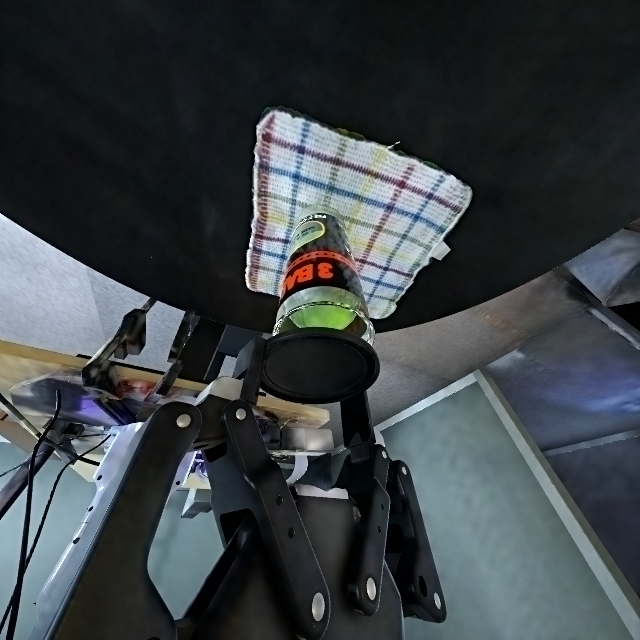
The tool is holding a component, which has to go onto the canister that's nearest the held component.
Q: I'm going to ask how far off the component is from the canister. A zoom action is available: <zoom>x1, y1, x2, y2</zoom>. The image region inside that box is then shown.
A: <zoom>210, 220, 440, 450</zoom>
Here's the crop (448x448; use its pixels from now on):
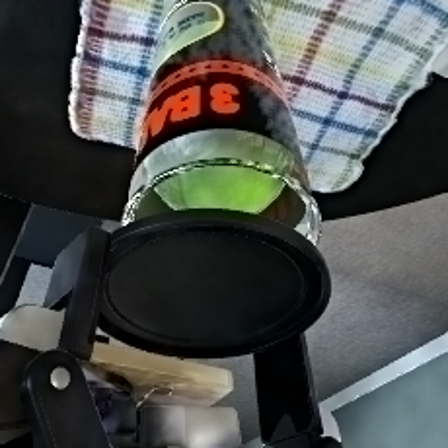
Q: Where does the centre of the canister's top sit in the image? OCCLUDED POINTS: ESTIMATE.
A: [221, 239]
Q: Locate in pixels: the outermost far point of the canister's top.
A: [221, 294]
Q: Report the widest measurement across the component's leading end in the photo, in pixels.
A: 248 px
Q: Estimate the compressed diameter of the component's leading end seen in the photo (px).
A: 141 px
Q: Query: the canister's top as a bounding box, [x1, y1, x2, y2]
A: [120, 162, 322, 294]
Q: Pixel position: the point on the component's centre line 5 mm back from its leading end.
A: [205, 303]
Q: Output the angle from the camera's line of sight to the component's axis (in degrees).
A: 57°
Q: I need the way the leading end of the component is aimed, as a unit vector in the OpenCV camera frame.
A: [-0.02, -0.70, 0.72]
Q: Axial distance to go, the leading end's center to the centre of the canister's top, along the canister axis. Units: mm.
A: 22.6 mm
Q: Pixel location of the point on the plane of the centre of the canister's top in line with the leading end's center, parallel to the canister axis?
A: [205, 238]
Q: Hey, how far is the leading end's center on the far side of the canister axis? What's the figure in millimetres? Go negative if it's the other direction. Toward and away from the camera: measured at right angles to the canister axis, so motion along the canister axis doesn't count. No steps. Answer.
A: -0.8
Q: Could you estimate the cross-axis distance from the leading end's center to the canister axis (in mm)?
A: 6.0 mm
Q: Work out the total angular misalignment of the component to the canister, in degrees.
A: 0°
